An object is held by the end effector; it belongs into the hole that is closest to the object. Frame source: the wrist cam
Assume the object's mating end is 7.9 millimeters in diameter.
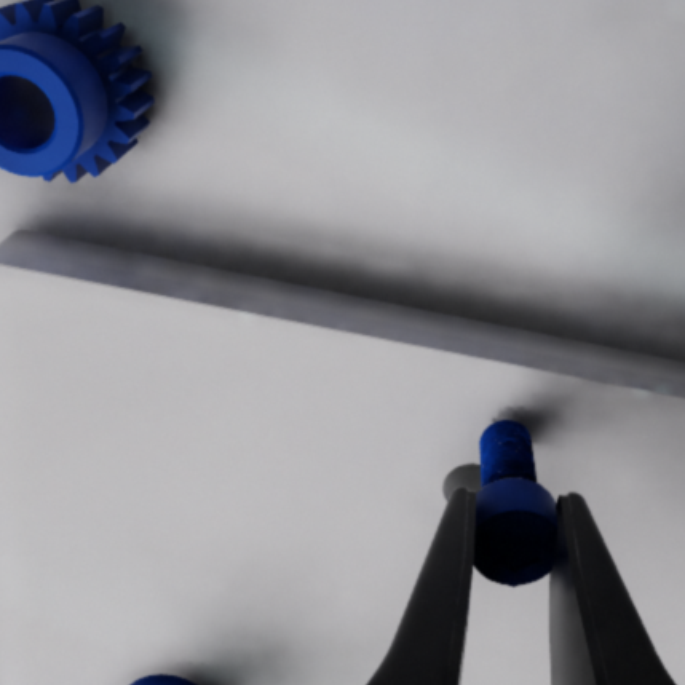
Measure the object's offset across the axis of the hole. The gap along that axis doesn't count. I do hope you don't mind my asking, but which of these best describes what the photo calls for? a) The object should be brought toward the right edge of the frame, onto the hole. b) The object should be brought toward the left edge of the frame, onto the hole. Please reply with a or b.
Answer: b
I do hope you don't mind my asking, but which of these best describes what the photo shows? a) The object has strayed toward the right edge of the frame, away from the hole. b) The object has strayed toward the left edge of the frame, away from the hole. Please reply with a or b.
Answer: a
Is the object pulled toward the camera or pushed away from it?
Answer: pulled
